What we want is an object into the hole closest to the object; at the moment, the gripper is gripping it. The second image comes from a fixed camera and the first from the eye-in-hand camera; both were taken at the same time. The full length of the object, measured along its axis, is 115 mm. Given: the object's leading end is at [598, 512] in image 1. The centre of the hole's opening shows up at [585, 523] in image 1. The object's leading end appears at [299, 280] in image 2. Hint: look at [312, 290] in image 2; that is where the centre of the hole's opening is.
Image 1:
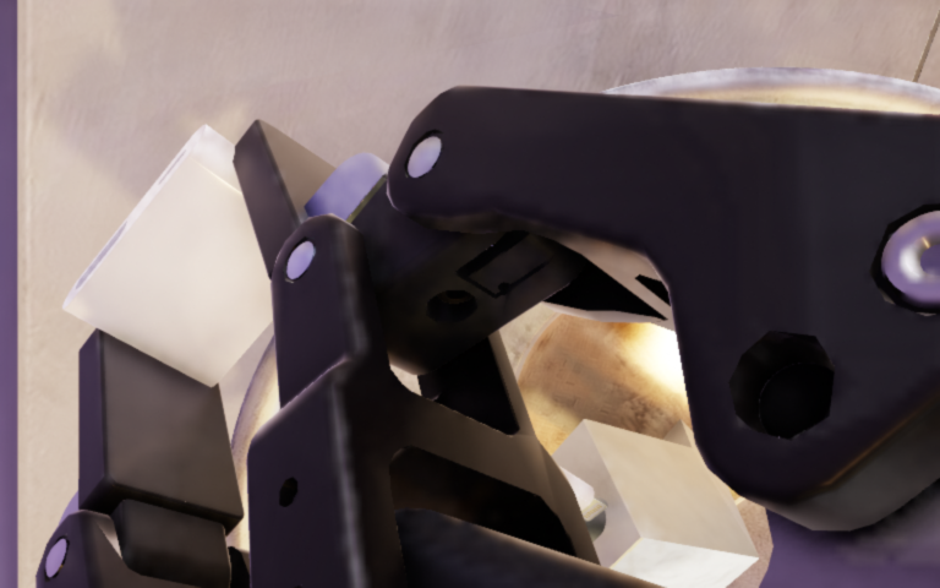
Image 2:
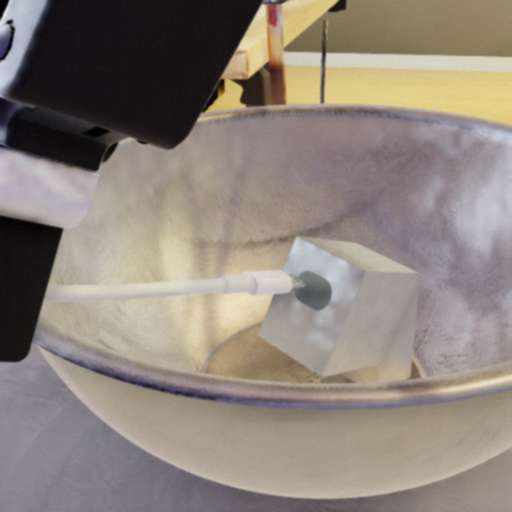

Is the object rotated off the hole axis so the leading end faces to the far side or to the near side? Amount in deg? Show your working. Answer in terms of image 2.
Leading end at [299, 280]
50 mm back along its center line: [151, 286]
If it were straight, that would be at [186, 278]
The difference has a component of 39.8 px to the far side
At about 3.05 px/mm, that's 39.8 / 3.05 = 13.0 mm
Its back end leans asin(13.0 / 50) = 15° that way, so its leading end points to the near side
=> Near side, 15 degrees
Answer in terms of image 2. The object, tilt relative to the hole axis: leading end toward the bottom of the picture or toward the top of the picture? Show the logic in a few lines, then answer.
Leading end at [299, 280]
50 mm back along its center line: [151, 286]
If it were straight, that would be at [186, 278]
The difference has a component of 8.6 px toward the bottom of the picture
At about 4.18 px/mm, that's 8.6 / 4.18 = 2.1 mm
Its back end leans asin(2.1 / 50) = 2° that way, so its leading end points toward the top of the picture
=> Up
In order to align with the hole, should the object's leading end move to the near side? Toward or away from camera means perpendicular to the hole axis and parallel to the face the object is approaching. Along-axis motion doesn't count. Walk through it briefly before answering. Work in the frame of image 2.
Image 2: leading end at [299, 280], hole at [312, 290]
Image 1: leading end at [598, 512], hole at [585, 523]
Let g be the gap along the axis, d the offset away from image 2's camera, and s the offset downward in image 2
s ≈ -2.9 mm
In image 2 it looks 3.8 mm out along the axis: 0.51 g + 0.86 d + 0.01 s = 3.8
In image 1 it looks -2.5 mm out along the axis: 0.73 g - 0.26 d + 0.64 s = -2.5
Solving: g = 0.6 mm, d = 4.1 mm
=> Yes
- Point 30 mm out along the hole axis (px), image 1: [480, 504]
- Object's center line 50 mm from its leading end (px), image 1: [437, 412]
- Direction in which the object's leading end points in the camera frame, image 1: [0.70, 0.52, 0.49]
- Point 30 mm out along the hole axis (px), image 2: [252, 290]
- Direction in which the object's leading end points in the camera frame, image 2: [0.77, -0.01, 0.63]
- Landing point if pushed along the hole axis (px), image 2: [300, 280]
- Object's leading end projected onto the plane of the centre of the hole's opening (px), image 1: [600, 513]
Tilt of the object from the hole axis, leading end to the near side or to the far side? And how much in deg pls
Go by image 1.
Far side, 3 degrees
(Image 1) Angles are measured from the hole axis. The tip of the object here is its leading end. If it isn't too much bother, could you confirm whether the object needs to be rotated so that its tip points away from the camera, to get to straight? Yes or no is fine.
No
